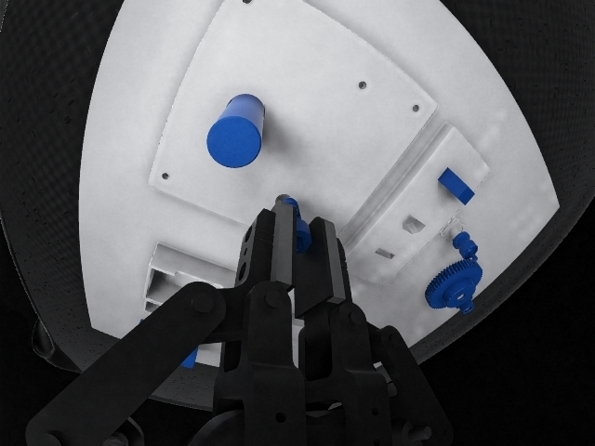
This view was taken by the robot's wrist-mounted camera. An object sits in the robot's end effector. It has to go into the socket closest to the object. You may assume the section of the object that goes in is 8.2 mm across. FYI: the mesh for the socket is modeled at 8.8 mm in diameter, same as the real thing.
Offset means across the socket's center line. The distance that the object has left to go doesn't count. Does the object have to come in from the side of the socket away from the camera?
No

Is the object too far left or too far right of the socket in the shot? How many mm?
Right, 2.4 mm
